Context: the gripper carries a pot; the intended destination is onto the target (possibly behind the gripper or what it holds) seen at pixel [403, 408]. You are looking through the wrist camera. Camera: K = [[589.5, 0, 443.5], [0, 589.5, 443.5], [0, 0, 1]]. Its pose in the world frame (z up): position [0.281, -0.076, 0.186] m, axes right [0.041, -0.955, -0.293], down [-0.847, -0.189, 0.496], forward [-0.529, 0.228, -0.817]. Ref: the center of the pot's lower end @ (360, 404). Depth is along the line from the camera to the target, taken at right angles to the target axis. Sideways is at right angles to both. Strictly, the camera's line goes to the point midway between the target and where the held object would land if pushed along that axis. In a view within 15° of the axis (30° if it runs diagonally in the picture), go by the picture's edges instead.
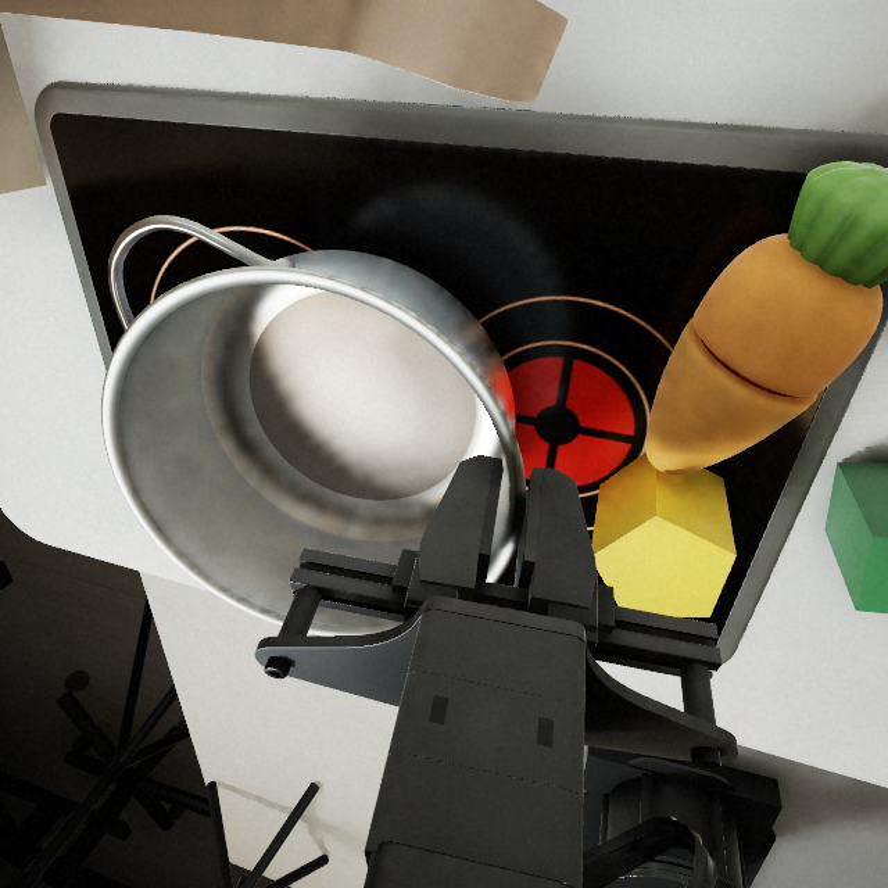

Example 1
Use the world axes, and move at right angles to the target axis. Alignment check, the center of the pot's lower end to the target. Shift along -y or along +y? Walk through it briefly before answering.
Move right ≈ 12.7 mm, along [-0.58, -0.82, 0.00]
Move farther from the camera ≈ -2.1 mm, along [-0.82, 0.58, 0.00]
y: 12.7 × -0.82 + -2.1 × 0.58 = -11.6 mm
=> -y
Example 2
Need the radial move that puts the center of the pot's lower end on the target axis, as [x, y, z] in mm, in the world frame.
[-5.6, -11.6, 0.0]
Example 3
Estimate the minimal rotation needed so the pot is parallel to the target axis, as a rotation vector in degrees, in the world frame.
[-7, -1, 0]
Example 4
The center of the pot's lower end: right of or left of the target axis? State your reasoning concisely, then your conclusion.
Leading end at (360, 404), target at (403, 408)
Gap along the axis ≈ 12.9 mm
Pushed straight on, it lands at (374, 389)
Its miss has a component of 34.2 px left
Scale that way ≈ 2.7 px/mm
Offset = 34.2 / 2.7 = 12.7 mm
=> left
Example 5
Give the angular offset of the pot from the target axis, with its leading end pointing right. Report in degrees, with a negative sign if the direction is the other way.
-5
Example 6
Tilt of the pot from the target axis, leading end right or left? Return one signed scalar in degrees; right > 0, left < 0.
-5
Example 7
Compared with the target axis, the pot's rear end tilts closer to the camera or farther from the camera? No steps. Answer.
closer
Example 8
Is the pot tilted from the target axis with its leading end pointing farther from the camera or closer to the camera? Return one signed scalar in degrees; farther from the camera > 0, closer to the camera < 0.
+5
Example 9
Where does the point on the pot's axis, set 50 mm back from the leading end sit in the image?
(309, 483)
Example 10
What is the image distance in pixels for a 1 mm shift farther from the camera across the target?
2.2
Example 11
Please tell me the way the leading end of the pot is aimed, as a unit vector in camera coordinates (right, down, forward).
[0.17, -0.50, 0.85]
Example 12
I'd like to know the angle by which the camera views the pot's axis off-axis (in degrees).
32 degrees
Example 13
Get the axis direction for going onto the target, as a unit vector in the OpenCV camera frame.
[0.29, -0.50, 0.82]
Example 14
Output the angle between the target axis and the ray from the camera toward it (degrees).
35 degrees
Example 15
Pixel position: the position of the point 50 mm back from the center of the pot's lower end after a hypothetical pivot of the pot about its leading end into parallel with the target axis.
(288, 482)
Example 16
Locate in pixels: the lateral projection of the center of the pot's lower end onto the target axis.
(391, 424)
